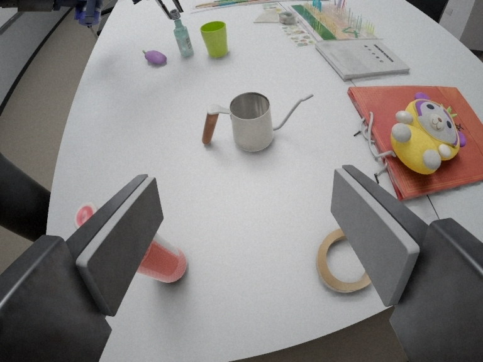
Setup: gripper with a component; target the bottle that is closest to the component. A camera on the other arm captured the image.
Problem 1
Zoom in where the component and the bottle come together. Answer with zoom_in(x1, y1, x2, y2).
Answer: zoom_in(130, 0, 230, 100)
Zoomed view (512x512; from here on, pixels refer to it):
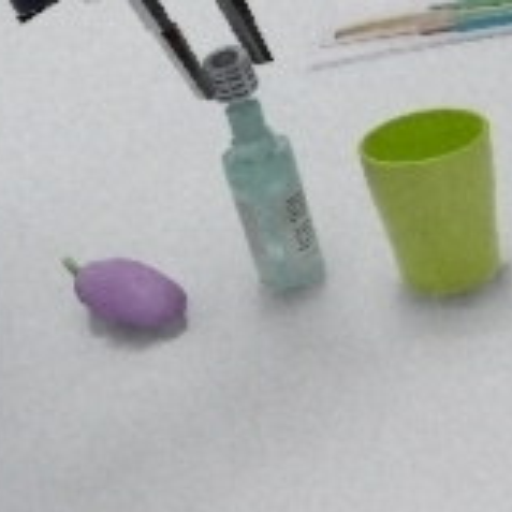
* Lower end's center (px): (235, 87)
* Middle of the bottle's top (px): (241, 105)
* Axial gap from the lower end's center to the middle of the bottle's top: 12 mm
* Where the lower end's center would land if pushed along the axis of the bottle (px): (240, 106)

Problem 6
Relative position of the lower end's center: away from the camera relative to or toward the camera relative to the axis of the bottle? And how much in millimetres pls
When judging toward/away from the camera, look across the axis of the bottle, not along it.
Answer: Can't tell exactly from this view: probably between 4 mm toward and 18 mm away. A closer look or another angle would help.

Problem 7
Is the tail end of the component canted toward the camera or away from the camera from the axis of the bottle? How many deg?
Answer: Toward, 19°

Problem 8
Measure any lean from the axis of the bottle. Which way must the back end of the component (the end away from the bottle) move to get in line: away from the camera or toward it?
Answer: Away from the camera
